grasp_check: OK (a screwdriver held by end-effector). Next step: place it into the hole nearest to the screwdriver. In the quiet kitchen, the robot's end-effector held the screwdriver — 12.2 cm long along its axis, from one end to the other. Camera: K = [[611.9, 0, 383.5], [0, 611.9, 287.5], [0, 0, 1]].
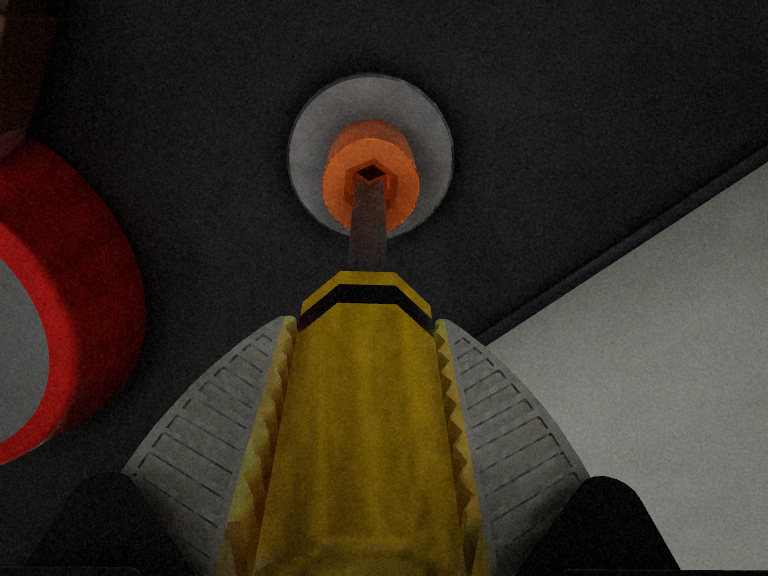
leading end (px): (369, 190)
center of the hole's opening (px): (370, 188)
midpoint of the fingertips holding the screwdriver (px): (365, 354)
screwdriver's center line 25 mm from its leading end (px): (368, 230)
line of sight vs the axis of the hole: 15°
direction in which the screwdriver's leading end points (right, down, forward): [-0.01, -0.53, 0.85]
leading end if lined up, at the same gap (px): (370, 189)
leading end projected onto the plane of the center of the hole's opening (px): (369, 188)
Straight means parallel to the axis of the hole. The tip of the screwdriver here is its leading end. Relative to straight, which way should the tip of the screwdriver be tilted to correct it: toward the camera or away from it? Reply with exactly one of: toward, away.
away
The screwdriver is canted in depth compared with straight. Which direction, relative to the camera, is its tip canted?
Toward the camera
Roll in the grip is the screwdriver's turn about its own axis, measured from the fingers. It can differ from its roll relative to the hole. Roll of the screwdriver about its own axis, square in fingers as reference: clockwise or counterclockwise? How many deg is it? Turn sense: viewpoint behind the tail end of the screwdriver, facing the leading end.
clockwise, 1°
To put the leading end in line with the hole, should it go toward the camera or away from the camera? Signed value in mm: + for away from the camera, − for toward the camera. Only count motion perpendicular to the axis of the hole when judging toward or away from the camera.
0
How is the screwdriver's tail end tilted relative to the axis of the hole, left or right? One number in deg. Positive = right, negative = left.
0
